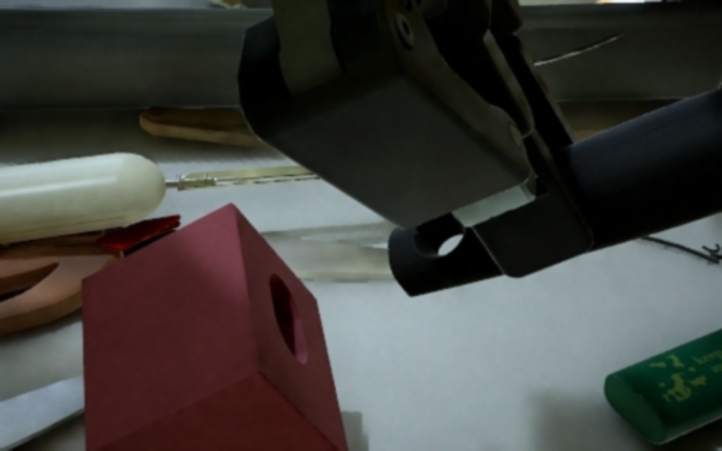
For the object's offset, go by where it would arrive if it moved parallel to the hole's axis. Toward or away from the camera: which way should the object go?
Toward the camera
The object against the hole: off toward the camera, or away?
away
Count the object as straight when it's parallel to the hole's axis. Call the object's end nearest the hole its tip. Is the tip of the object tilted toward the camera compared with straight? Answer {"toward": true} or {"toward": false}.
{"toward": false}
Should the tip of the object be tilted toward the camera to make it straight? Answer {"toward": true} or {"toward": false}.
{"toward": true}
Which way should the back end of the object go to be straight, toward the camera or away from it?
Away from the camera, by 7.3°.
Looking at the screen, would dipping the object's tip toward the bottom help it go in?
Yes
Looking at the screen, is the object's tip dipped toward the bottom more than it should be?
No
